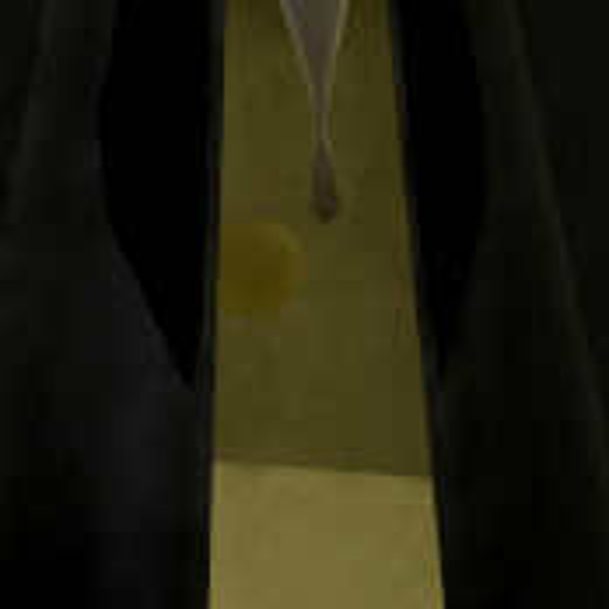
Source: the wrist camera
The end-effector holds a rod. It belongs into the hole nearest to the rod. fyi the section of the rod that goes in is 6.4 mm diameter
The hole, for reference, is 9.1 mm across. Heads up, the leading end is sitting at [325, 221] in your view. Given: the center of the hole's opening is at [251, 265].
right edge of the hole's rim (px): [305, 262]
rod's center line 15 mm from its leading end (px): [320, 112]
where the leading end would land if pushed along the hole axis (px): [325, 232]
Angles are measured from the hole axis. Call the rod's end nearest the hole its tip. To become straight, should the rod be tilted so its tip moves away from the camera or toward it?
It should be tilted so its tip moves away from the camera.
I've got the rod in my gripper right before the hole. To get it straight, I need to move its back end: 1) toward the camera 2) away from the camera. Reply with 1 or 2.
1
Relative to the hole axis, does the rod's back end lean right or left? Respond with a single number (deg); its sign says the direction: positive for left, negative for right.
0
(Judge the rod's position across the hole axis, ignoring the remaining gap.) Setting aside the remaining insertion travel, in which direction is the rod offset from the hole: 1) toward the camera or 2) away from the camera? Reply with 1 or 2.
2
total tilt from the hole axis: 7°
